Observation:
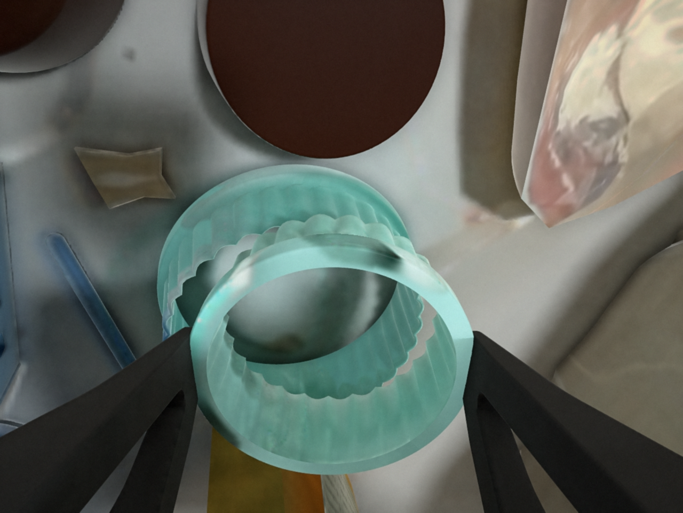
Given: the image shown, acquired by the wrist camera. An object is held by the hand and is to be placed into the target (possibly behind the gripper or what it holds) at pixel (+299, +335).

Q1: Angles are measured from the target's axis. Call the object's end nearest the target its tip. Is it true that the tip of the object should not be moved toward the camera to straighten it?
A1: No

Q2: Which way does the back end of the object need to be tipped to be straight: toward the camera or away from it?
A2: The back end needs to be tipped away from the camera.

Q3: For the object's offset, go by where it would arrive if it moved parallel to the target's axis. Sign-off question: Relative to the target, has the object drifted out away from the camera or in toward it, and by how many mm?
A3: In toward the camera, 14.0 mm

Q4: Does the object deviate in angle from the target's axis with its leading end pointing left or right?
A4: right

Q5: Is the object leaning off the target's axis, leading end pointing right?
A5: yes
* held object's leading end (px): [331, 317]
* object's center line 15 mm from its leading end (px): [331, 352]
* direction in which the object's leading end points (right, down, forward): [-0.03, -0.47, 0.88]
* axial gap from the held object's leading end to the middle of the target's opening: 12.4 mm
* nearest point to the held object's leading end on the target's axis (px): [303, 362]
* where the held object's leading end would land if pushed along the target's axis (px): [324, 292]
